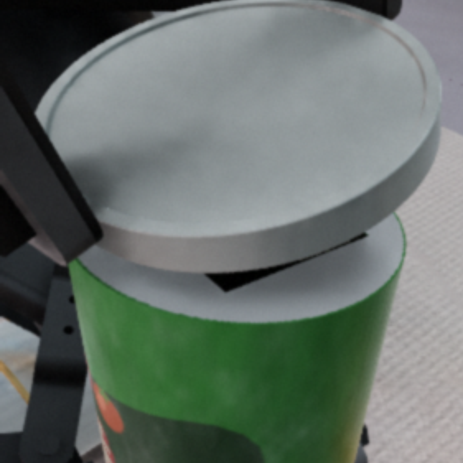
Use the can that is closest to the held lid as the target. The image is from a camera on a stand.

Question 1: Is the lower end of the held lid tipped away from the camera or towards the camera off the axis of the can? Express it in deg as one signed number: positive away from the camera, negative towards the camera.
11
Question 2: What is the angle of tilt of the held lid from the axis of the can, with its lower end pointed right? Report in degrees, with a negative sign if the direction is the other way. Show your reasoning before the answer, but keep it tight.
Lower end at (252, 131)
10 mm back along its center line: (238, 81)
If it were straight, that would be at (254, 76)
The difference has a component of 15.9 px left
At about 6.13 px/mm, that's 15.9 / 6.13 = 2.6 mm
Its rear end leans asin(2.6 / 10) = 15° that way, so its lower end points right
Final answer: 15
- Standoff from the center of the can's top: 18.9 mm
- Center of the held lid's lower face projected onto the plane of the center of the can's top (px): (249, 219)
